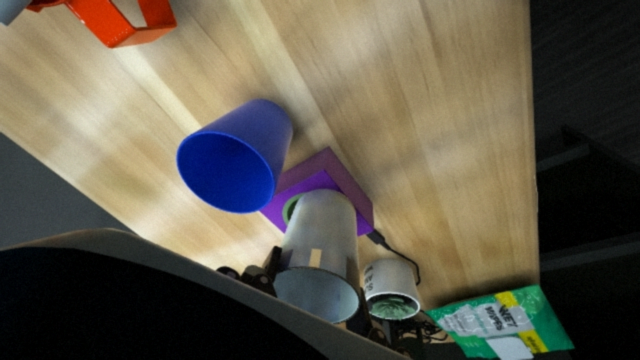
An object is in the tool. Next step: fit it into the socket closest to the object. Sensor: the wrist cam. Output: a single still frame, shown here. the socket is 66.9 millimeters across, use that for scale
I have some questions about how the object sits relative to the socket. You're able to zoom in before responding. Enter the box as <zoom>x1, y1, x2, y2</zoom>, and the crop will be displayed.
<zoom>260, 150, 470, 360</zoom>
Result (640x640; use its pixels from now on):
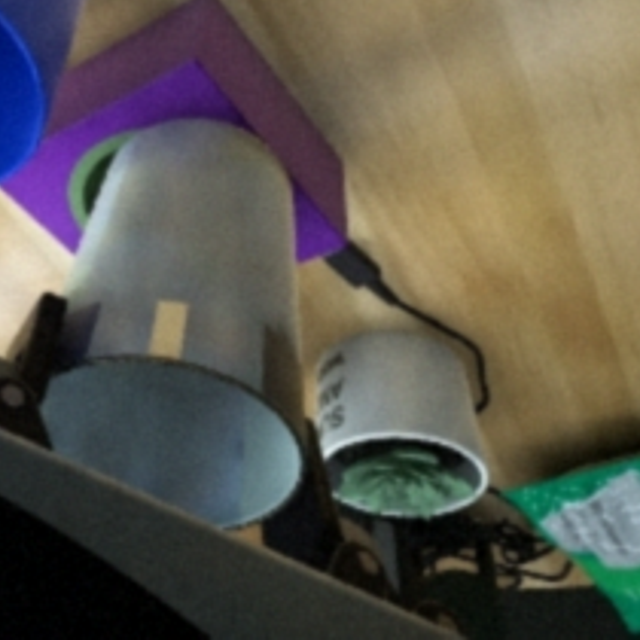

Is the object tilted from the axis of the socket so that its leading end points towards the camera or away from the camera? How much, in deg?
Away, 5°

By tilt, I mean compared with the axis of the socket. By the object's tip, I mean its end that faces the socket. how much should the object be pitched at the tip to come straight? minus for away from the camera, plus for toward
+5°

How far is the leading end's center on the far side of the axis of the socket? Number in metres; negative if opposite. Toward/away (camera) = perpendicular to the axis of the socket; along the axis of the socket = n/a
-0.0159

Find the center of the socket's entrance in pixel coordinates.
(171, 209)

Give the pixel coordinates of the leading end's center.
(199, 190)

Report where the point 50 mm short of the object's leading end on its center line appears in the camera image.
(181, 298)

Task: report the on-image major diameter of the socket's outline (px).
181 px

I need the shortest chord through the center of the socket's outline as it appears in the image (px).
126 px

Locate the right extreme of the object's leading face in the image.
(287, 206)

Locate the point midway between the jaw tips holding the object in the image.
(165, 363)

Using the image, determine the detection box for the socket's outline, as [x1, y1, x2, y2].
[83, 140, 262, 269]

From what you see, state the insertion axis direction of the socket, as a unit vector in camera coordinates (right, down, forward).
[0.13, -0.59, 0.79]

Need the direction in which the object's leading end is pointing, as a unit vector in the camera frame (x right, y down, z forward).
[0.12, -0.52, 0.85]

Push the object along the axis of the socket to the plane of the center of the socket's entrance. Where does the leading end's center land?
(200, 183)
